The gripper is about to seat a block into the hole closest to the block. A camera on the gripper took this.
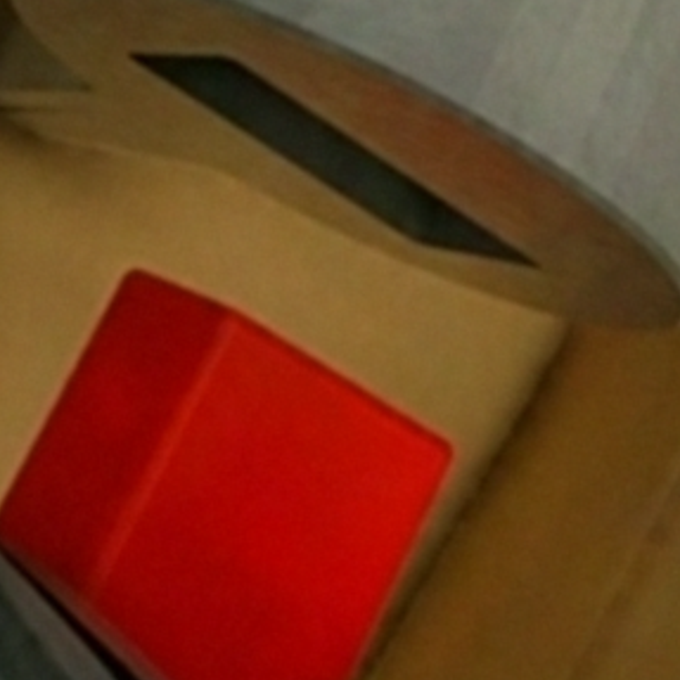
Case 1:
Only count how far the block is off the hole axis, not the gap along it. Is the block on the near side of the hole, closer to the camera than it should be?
No

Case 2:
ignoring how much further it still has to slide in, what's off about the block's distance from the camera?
it's too far

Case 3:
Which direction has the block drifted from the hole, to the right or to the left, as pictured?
It has drifted to the right.

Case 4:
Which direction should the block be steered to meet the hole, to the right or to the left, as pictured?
It should be steered to the left.

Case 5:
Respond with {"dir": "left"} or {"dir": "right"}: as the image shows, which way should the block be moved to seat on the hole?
{"dir": "left"}
